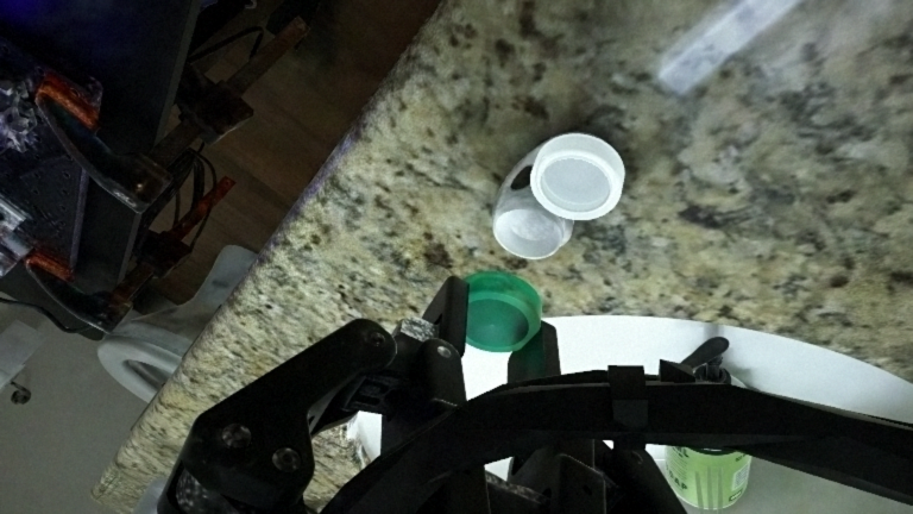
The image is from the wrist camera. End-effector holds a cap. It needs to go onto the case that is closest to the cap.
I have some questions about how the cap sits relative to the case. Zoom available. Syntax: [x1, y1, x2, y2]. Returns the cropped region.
[390, 180, 580, 370]
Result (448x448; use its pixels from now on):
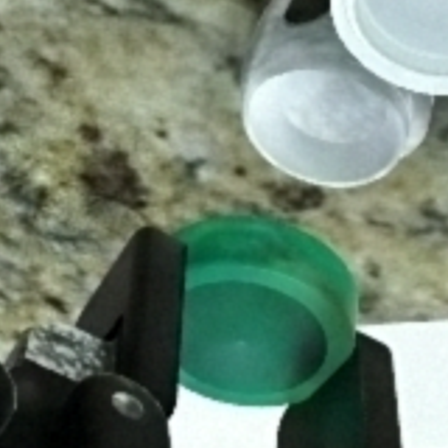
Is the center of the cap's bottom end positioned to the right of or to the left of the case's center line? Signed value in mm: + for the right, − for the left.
-2.2
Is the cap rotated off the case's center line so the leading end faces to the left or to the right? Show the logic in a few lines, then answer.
Leading end at (250, 292)
10 mm back along its center line: (241, 344)
If it were straight, that would be at (232, 346)
The difference has a component of 8.3 px to the right
At about 7.23 px/mm, that's 8.3 / 7.23 = 1.1 mm
Its tail end leans asin(1.1 / 10) = 6° that way, so its leading end points to the left
Answer: Left
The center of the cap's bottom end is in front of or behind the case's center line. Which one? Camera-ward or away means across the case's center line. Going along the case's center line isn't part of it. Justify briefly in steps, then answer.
Leading end at (250, 292), case at (322, 128)
Gap along the axis ≈ 37.4 mm
Pushed straight on, it lands at (311, 117)
Its miss has a component of 7.1 px toward the viewer
Scale that way ≈ 4.41 px/mm
Offset = 7.1 / 4.41 = 1.6 mm
Answer: In front
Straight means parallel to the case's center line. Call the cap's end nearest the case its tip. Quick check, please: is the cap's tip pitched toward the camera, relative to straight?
No
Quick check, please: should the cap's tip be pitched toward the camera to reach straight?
Yes
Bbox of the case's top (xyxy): [242, 64, 404, 187]
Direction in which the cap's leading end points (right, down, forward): [0.17, -0.67, 0.72]
